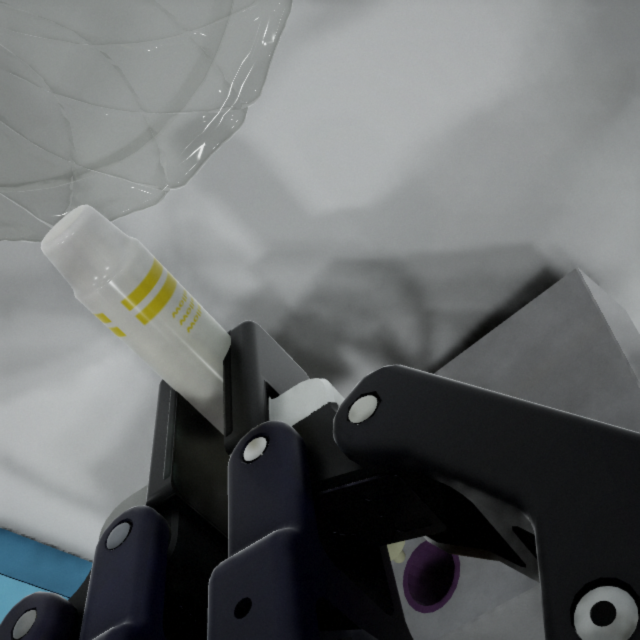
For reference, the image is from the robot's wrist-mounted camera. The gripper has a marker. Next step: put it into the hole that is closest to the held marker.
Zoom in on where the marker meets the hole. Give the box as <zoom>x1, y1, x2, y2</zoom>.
<zoom>370, 510, 490, 630</zoom>
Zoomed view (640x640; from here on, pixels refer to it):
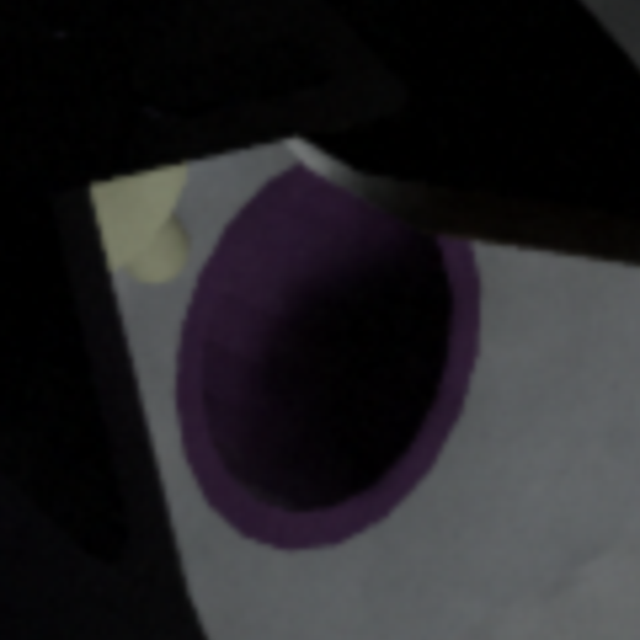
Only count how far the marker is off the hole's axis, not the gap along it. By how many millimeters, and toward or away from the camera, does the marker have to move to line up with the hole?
3.1 mm toward the camera.
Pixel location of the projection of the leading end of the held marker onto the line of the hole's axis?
(213, 292)
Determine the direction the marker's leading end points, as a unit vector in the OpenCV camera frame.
[0.57, 0.66, 0.48]
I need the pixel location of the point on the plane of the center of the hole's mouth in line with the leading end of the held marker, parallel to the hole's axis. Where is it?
(281, 315)
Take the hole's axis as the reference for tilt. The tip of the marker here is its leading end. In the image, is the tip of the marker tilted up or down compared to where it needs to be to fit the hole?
down
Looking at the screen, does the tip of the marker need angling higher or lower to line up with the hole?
Higher
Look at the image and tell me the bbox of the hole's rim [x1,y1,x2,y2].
[202, 182, 450, 511]
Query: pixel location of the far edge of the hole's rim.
(217, 293)
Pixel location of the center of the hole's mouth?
(323, 343)
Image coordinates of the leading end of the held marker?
(172, 264)
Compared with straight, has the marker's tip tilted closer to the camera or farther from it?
Farther from the camera.
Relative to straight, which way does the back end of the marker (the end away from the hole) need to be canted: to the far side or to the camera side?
Far side
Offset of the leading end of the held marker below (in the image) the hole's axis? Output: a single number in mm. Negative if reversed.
-0.3
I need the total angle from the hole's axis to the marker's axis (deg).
15°
